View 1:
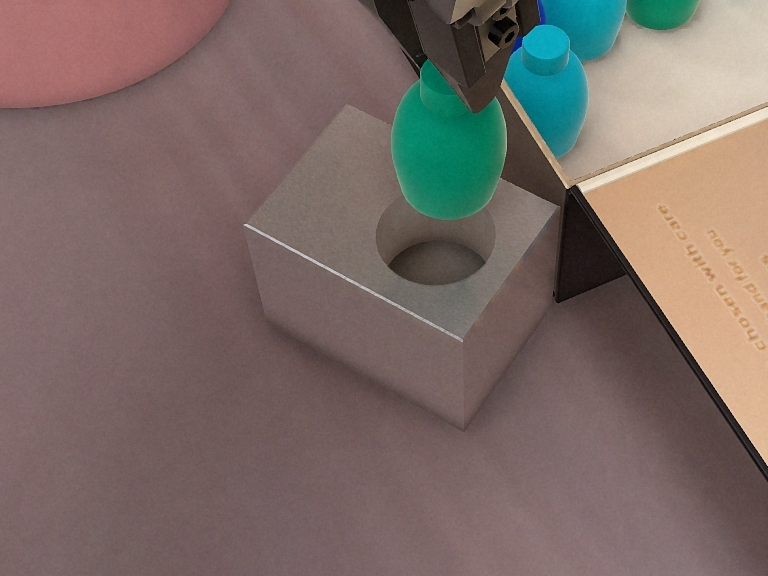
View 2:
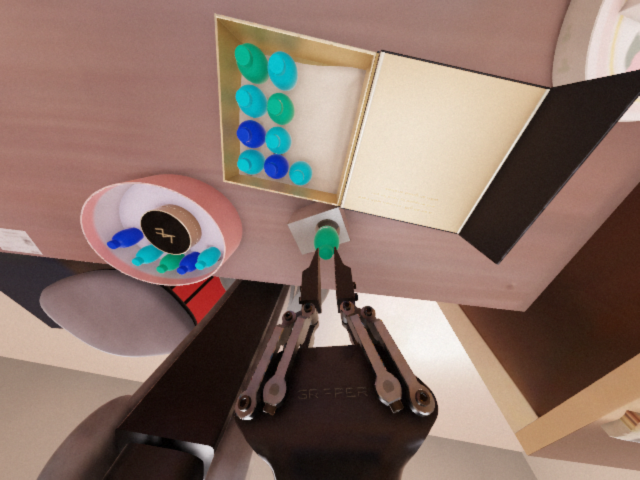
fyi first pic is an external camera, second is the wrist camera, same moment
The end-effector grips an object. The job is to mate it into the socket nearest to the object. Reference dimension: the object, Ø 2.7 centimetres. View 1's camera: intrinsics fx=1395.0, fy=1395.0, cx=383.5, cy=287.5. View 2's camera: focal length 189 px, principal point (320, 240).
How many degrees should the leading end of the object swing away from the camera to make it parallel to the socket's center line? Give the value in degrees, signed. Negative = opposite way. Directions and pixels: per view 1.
0
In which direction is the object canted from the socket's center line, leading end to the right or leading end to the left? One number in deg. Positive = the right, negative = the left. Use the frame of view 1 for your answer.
-1
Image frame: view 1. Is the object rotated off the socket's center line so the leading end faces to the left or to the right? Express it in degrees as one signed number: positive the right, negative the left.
-1
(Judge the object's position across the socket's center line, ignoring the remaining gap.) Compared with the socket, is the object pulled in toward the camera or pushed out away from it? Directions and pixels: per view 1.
Pushed out
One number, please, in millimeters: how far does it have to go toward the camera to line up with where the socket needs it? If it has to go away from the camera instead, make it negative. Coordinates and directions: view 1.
+2.1 mm
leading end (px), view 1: (448, 183)
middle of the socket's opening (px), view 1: (435, 234)
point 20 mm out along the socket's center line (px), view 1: (433, 187)
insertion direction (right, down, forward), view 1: [0.05, 0.54, 0.84]
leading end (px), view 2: (327, 234)
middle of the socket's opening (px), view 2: (327, 230)
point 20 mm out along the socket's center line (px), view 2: (326, 238)
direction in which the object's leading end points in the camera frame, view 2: [0.06, -0.47, 0.88]
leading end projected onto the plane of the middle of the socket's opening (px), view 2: (327, 227)
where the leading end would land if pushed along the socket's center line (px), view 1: (449, 227)
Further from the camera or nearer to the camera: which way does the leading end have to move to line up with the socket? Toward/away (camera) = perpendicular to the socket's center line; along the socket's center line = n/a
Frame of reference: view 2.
further
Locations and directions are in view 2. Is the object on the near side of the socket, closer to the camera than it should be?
Yes
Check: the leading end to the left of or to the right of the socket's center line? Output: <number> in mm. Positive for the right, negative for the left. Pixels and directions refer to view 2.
0.0
